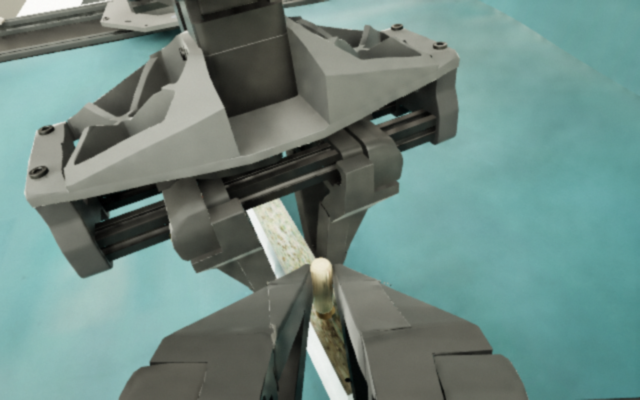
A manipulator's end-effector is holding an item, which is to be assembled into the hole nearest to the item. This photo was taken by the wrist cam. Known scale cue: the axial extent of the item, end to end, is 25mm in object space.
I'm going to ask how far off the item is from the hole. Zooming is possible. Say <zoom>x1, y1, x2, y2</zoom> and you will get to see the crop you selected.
<zoom>280, 240, 380, 340</zoom>
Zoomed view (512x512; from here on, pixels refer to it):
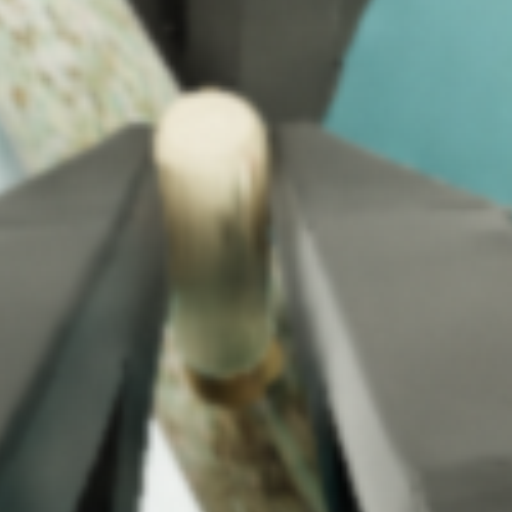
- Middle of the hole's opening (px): [234, 361]
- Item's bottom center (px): [223, 346]
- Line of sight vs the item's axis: 39.3°
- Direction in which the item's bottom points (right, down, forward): [0.05, 0.80, 0.60]
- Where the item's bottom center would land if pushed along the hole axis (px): [230, 388]
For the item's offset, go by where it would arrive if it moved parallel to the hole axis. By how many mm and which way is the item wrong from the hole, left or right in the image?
0.7 mm left
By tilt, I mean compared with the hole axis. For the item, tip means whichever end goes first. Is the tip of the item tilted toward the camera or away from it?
toward
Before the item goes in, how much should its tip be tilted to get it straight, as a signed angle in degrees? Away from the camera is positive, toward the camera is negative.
+4.3°
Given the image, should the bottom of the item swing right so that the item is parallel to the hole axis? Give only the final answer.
Yes
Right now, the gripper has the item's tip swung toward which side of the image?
Left
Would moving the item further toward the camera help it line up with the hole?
No
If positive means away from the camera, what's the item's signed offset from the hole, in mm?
-2.4 mm
